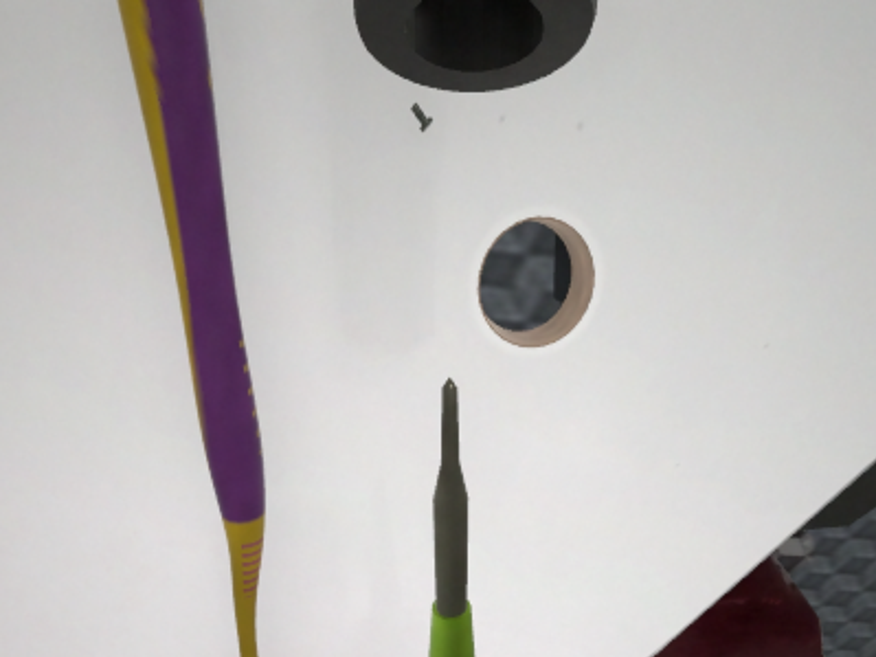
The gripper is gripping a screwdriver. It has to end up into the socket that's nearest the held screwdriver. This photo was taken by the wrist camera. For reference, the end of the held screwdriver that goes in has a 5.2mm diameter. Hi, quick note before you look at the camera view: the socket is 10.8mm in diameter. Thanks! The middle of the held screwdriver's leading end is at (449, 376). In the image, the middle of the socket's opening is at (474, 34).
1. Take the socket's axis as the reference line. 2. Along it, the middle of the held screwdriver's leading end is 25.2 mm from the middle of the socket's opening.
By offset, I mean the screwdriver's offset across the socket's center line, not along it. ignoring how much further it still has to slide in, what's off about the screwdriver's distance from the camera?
it's too close
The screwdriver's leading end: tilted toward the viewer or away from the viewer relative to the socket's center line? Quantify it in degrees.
10° toward
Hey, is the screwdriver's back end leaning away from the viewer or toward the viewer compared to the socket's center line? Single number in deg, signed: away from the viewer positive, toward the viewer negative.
10
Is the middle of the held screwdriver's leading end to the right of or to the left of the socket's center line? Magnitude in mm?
2.0 mm left
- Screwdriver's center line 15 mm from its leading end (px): (450, 524)
